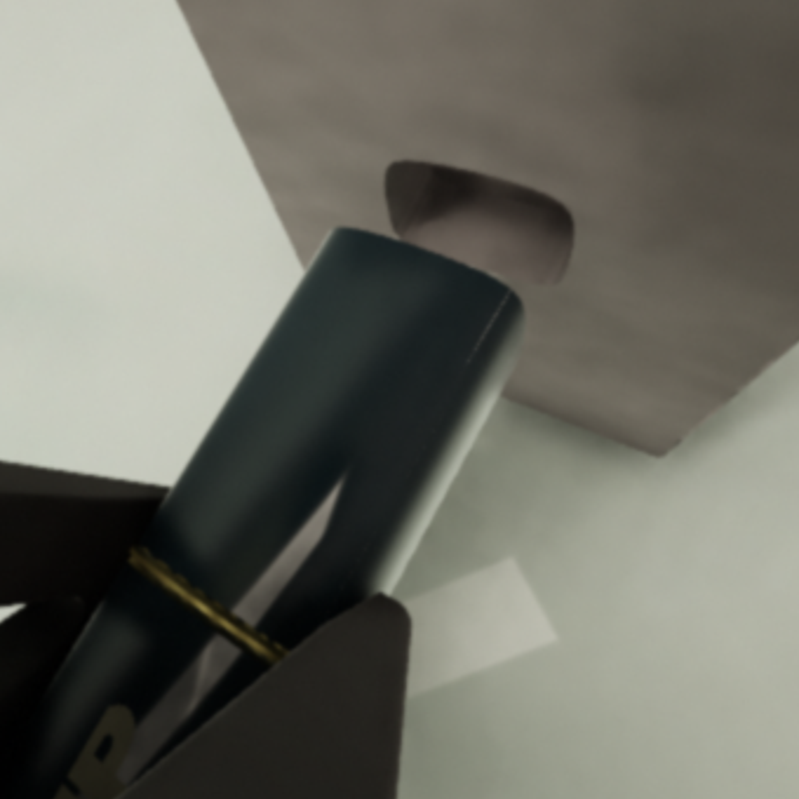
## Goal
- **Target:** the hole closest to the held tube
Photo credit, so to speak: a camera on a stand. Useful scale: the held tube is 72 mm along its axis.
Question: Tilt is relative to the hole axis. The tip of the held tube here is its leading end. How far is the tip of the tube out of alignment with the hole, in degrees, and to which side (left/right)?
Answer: 2 degrees, right

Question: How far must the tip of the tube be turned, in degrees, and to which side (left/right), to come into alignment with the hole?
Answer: 2 degrees, left

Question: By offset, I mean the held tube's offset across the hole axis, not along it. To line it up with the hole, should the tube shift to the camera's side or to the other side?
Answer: the other side

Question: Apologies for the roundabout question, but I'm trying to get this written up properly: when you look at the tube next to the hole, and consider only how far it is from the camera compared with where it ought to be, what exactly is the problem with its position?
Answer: It's too close to the camera

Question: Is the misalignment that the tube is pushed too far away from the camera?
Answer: No
